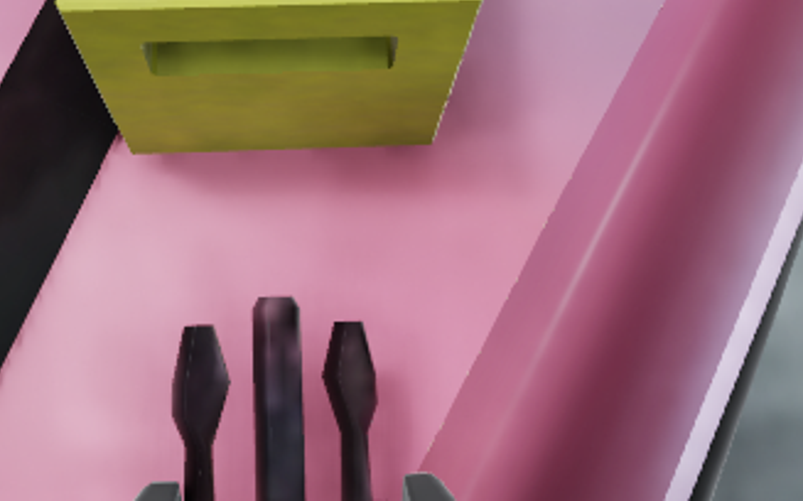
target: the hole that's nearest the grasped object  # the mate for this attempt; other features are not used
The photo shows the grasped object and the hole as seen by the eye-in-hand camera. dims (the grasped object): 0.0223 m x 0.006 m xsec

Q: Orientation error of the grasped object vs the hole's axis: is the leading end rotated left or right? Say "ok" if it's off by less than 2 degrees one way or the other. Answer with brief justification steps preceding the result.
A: Leading end at (275, 296)
10 mm back along its center line: (278, 400)
If it were straight, that would be at (278, 399)
The difference has a component of 0.1 px right
At about 10.29 px/mm, that's 0.1 / 10.29 = 0.0 mm
Its rear end leans asin(0.0 / 10) = 0° that way
Final answer: ok
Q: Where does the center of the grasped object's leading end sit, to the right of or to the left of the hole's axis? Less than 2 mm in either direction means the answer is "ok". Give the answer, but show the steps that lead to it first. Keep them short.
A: Leading end at (275, 296), hole at (271, 56)
Gap along the axis ≈ 22.8 mm
Pushed straight in, it lands at (270, 84)
Its miss has a component of 1.6 px left
Scale that way ≈ 9.65 px/mm
Offset = 1.6 / 9.65 = 0.2 mm
Final answer: ok
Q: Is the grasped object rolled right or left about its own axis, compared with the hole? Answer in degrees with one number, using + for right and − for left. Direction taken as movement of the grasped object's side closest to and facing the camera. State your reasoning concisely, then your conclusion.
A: Across its leading end, its midline runs from (256, 297) to (294, 296)
Matched to the hole, that would run from (254, 297) to (296, 296)
So it's rolled about 27° right
Final answer: 27
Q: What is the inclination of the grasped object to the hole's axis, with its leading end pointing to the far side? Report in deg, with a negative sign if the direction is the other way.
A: -7
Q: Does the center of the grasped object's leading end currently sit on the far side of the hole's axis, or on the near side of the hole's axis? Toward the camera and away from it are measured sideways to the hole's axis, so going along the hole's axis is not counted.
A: far side
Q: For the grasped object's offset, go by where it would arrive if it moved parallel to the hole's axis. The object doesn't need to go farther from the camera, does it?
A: No, it doesn't.
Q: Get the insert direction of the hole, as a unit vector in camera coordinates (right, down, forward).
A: [-0.05, -0.94, 0.34]
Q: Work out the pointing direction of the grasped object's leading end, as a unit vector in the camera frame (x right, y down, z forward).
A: [-0.04, -0.98, 0.22]
